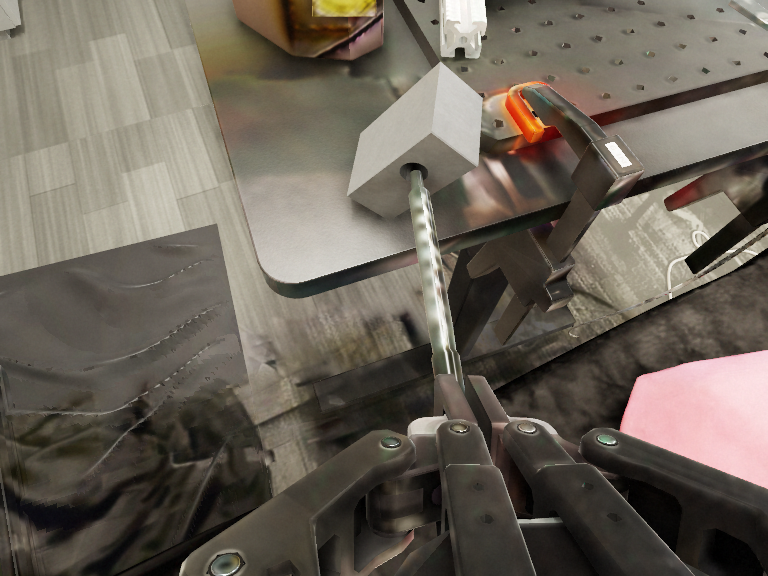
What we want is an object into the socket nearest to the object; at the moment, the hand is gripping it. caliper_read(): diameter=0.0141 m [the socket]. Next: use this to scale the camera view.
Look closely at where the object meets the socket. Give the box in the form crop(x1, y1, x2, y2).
crop(360, 130, 460, 230)
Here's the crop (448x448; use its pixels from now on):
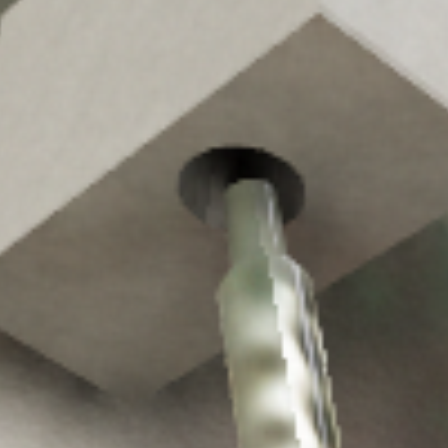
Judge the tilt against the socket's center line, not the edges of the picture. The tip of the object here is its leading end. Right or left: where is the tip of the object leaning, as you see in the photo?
left
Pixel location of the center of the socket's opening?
(241, 190)
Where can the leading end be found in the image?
(249, 198)
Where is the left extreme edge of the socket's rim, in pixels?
(176, 182)
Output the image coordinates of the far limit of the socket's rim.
(235, 233)
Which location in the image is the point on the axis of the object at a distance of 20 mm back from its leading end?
(272, 342)
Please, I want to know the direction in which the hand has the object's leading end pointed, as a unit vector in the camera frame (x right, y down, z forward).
[-0.09, -0.87, 0.48]
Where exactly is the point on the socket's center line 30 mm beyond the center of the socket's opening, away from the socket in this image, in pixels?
(209, 416)
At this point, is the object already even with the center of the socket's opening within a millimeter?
Yes
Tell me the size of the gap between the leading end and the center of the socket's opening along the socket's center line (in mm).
0.9
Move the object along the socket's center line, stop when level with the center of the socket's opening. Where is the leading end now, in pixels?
(249, 191)
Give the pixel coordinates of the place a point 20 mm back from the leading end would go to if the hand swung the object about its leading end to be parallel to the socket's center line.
(228, 345)
